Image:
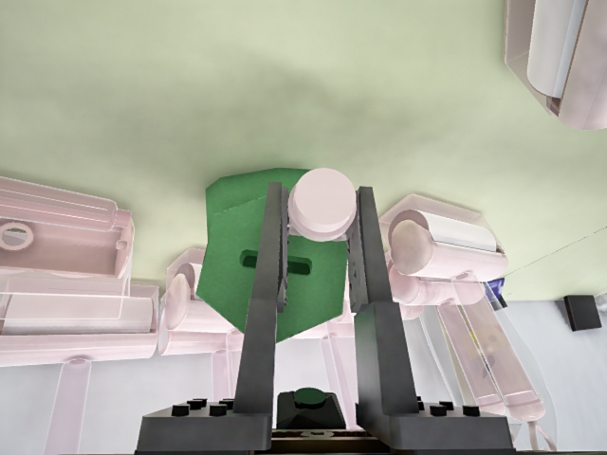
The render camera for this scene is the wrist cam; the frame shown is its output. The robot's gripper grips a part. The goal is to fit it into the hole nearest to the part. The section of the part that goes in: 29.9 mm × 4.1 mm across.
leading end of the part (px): (312, 234)
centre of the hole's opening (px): (276, 262)
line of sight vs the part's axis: 18°
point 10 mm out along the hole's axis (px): (275, 257)
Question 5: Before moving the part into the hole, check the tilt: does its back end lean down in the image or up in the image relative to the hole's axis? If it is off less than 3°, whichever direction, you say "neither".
neither
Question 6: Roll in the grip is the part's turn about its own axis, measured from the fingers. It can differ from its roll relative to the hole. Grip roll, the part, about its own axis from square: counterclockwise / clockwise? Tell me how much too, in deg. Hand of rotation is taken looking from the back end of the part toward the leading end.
clockwise, 7°
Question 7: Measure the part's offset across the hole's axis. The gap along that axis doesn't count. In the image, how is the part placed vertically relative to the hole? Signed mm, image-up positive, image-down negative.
+8 mm
